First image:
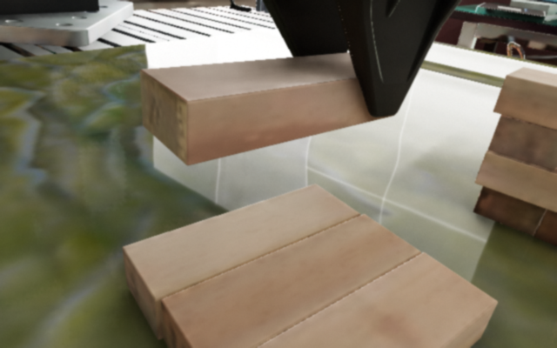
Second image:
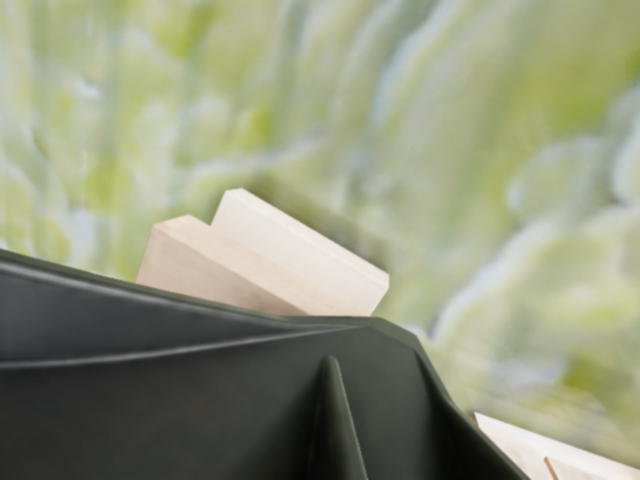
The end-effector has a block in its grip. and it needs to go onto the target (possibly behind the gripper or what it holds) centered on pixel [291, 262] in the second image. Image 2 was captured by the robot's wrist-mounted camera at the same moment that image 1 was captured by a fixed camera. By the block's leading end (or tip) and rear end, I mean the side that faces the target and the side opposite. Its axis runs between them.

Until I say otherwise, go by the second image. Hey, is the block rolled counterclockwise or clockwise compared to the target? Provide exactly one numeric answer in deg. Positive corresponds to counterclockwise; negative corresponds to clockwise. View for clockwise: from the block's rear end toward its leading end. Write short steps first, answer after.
Across its leading end, its midline runs from (176, 248) to (398, 375)
Matched to the target, that would run from (177, 245) to (396, 378)
So it's rolled about 2° counterclockwise
Final answer: 2
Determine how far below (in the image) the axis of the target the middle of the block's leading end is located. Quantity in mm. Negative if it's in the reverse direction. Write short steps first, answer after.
Leading end at (284, 310), target at (291, 262)
Gap along the axis ≈ 34.6 mm
Pushed straight on, it lands at (312, 271)
Its miss has a component of 7.5 px toward the bottom of the picture
Scale that way ≈ 2.39 px/mm
Offset = 7.5 / 2.39 = 3.1 mm
Final answer: 3.1
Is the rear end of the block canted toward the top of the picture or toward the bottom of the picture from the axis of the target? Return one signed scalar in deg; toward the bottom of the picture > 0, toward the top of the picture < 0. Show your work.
Leading end at (284, 310)
10 mm back along its center line: (272, 327)
If it were straight, that would be at (272, 327)
The difference has a component of 0.8 px toward the bottom of the picture
At about 3.48 px/mm, that's 0.8 / 3.48 = 0.2 mm
Its rear end leans asin(0.2 / 10) = 1° that way, so its leading end points toward the top of the picture
Final answer: 1
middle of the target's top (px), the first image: (253, 228)
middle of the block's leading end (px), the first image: (283, 120)
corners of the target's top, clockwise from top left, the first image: (120, 246), (315, 182), (362, 214), (154, 302)
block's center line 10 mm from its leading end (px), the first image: (288, 87)
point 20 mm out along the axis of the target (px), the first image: (257, 173)
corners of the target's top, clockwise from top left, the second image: (224, 189), (390, 286), (357, 335), (203, 241)
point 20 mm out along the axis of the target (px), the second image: (274, 280)
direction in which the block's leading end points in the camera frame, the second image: [0.21, -0.25, 0.94]
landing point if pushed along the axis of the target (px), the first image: (274, 218)
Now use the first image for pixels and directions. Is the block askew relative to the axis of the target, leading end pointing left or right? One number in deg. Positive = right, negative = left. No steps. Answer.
-1
